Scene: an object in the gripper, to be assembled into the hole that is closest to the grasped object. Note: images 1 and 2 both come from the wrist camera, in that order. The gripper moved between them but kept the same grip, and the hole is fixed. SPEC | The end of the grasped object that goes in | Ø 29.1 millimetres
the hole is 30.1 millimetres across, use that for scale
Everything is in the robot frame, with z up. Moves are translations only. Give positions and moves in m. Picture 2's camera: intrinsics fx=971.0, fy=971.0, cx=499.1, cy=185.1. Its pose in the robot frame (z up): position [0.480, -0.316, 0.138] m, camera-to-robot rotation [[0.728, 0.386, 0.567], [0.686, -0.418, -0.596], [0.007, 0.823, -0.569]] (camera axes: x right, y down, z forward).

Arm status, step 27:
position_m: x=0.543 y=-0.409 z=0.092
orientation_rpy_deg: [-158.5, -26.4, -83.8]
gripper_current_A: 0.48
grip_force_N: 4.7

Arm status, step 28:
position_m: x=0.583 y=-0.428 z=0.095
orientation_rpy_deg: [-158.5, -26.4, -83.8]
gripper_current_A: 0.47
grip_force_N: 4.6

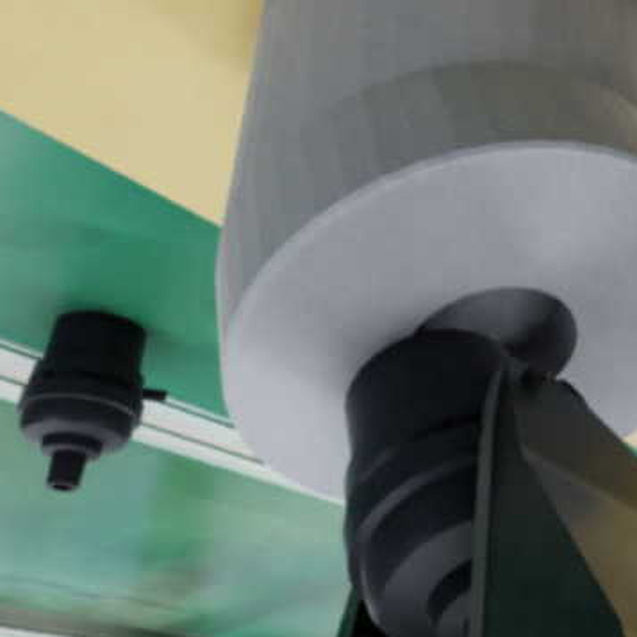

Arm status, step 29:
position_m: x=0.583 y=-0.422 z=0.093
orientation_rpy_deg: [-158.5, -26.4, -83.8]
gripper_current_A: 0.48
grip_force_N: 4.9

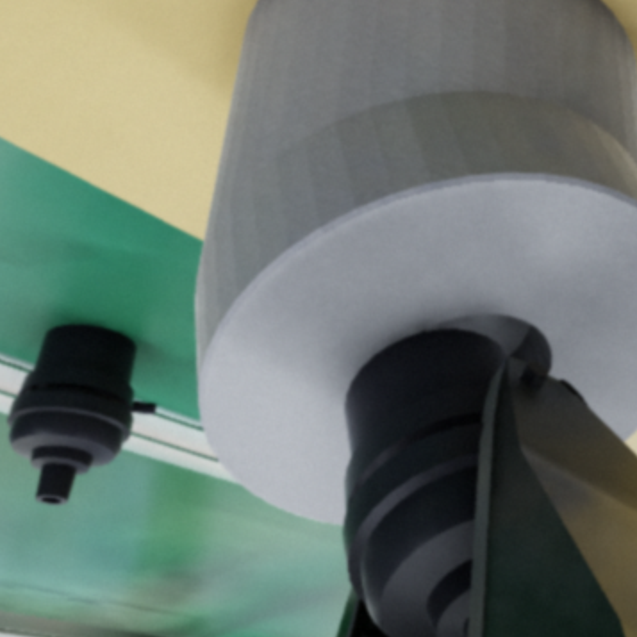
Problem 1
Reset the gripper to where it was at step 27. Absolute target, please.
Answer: x=0.543 y=-0.409 z=0.092
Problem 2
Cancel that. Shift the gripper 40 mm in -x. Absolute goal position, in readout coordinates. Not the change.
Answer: x=0.543 y=-0.422 z=0.093
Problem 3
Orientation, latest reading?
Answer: [-158.5, -26.4, -83.8]
